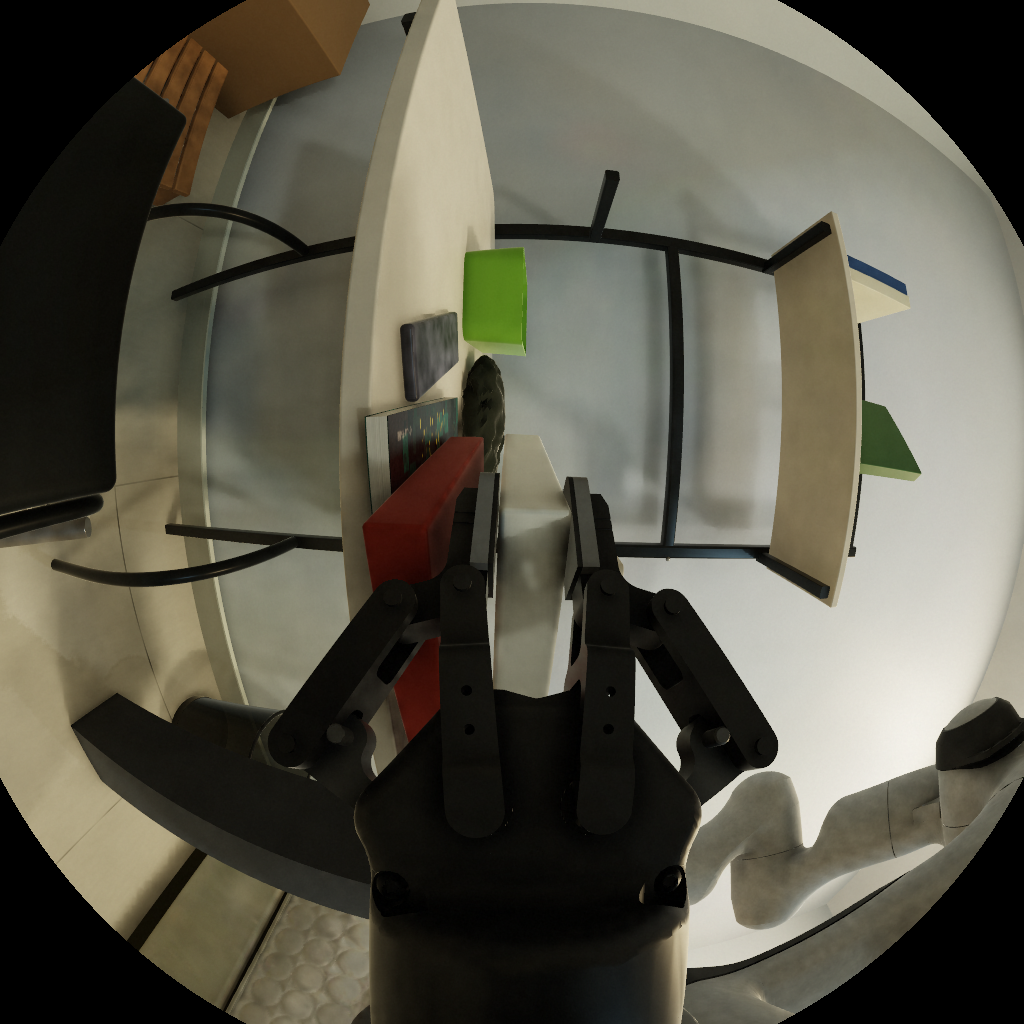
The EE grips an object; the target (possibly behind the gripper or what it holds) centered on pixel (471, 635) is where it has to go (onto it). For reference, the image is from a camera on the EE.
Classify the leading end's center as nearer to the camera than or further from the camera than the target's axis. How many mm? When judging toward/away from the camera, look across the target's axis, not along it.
Can't tell exactly from this view: probably between 19 mm nearer and 1 mm nearer. I'd look again from closer, or from another side.
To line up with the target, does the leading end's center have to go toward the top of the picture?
No
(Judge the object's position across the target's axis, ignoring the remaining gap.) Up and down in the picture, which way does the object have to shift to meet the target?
Down
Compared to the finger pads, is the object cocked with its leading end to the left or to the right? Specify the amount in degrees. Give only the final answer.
90° left
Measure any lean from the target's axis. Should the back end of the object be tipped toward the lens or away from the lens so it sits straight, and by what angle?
Toward the lens, 4°
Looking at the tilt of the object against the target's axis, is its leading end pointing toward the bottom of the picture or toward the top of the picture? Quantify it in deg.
1° down
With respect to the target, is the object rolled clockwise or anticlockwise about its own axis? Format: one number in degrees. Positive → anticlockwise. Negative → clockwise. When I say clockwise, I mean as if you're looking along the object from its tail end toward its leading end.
-2
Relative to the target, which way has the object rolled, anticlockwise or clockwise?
Clockwise
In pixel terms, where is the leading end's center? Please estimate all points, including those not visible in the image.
[496, 627]
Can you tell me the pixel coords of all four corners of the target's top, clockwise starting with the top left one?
[484, 436], [487, 672], [465, 819], [426, 527]
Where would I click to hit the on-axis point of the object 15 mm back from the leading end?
[521, 628]
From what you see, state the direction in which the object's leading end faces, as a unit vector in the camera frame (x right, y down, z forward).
[-1.00, -0.05, -0.02]
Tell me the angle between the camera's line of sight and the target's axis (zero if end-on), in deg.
82
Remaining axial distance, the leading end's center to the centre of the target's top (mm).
15 mm
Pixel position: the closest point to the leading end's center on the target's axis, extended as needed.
[496, 637]
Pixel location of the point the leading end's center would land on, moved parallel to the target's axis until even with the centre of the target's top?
[470, 626]
